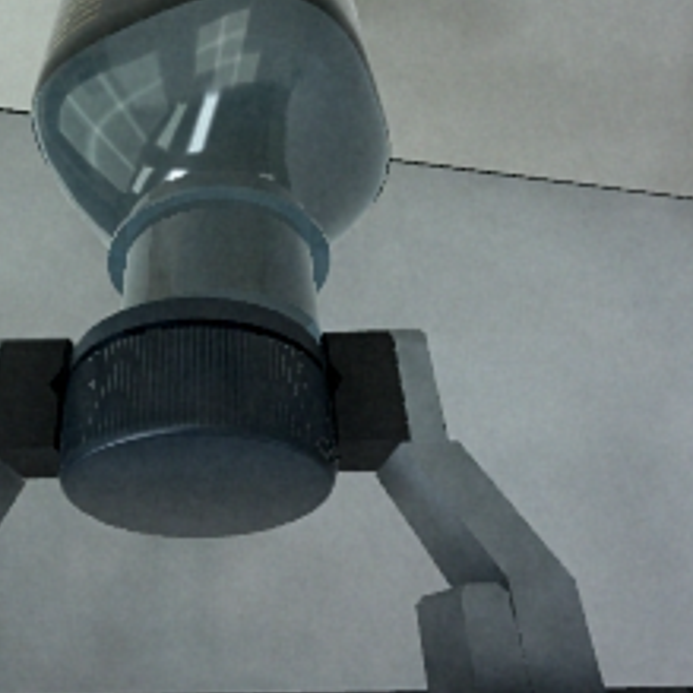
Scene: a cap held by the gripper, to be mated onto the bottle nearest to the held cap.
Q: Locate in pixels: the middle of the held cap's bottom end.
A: (198, 373)
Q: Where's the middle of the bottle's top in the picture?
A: (220, 350)
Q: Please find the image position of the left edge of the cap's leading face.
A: (72, 374)
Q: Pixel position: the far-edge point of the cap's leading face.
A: (200, 431)
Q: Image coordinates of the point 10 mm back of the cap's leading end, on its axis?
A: (198, 433)
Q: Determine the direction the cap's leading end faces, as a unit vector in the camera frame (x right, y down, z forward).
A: [-0.01, -0.76, 0.65]
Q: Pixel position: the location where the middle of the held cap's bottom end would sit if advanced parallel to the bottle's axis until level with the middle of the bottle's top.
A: (198, 349)
